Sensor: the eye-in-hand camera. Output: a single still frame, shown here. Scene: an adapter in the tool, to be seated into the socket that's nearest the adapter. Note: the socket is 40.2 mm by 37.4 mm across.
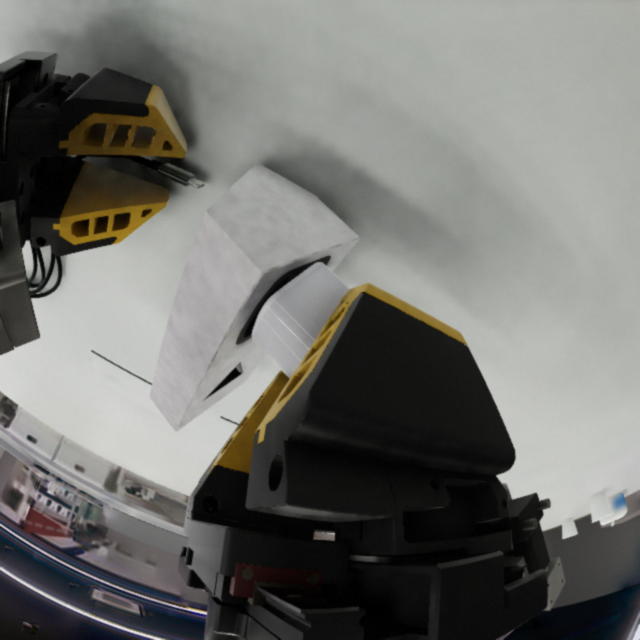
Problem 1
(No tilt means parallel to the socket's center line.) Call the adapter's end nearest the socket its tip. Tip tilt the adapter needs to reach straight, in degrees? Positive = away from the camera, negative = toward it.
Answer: +2°
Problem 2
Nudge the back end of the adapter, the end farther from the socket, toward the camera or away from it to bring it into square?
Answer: Toward the camera
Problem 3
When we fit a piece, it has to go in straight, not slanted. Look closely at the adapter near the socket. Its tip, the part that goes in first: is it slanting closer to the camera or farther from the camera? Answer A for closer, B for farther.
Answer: A
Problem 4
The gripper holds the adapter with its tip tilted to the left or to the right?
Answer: The tip is tilted to the left.
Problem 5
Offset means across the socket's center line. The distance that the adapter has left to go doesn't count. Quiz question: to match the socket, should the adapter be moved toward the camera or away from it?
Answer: Away from it
